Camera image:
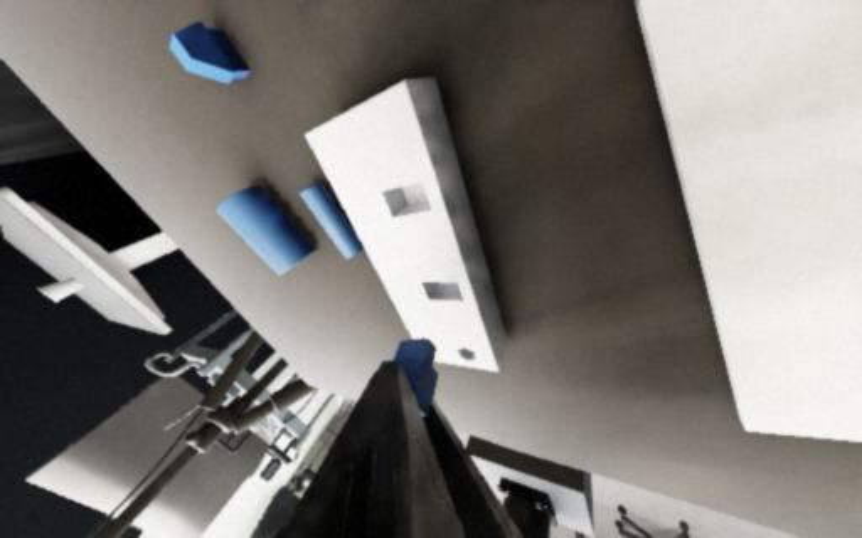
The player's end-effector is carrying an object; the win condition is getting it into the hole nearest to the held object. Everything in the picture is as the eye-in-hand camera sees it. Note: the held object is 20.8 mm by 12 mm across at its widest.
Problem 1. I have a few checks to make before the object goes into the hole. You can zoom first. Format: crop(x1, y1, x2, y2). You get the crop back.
crop(350, 250, 520, 420)
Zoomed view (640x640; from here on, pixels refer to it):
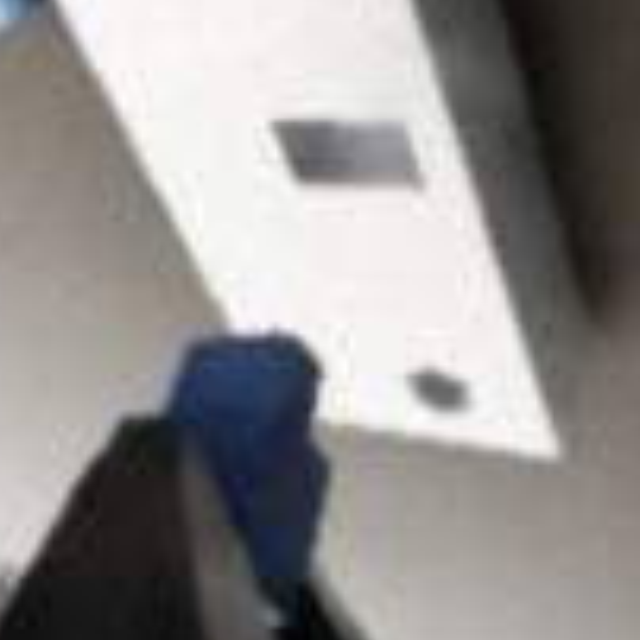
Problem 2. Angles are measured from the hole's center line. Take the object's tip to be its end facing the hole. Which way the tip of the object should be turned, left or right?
It should be turned to the right.
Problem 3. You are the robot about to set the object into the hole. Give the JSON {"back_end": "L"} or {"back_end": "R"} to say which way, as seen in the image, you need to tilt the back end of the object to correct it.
{"back_end": "L"}
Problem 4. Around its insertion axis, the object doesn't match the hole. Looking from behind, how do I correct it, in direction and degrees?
Clockwise by 7°
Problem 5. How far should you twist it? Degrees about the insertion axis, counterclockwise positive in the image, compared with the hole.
-7
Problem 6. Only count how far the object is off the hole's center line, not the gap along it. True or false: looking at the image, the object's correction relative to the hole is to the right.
False
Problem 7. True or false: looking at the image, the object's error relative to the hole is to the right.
True
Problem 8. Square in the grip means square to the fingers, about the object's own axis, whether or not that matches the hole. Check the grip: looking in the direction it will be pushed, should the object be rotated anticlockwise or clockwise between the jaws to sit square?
It should be rotated anticlockwise between the jaws.
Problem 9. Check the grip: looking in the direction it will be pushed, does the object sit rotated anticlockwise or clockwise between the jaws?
It sits rotated clockwise between the jaws.
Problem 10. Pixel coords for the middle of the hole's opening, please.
(346, 154)
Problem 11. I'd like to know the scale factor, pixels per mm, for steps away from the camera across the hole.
4.8
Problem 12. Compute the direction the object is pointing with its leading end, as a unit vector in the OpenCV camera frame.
[0.22, -0.65, 0.73]
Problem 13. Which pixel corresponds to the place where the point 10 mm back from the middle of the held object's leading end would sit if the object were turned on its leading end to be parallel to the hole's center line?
(208, 428)
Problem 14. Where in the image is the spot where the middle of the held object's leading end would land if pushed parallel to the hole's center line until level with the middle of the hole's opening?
(359, 160)
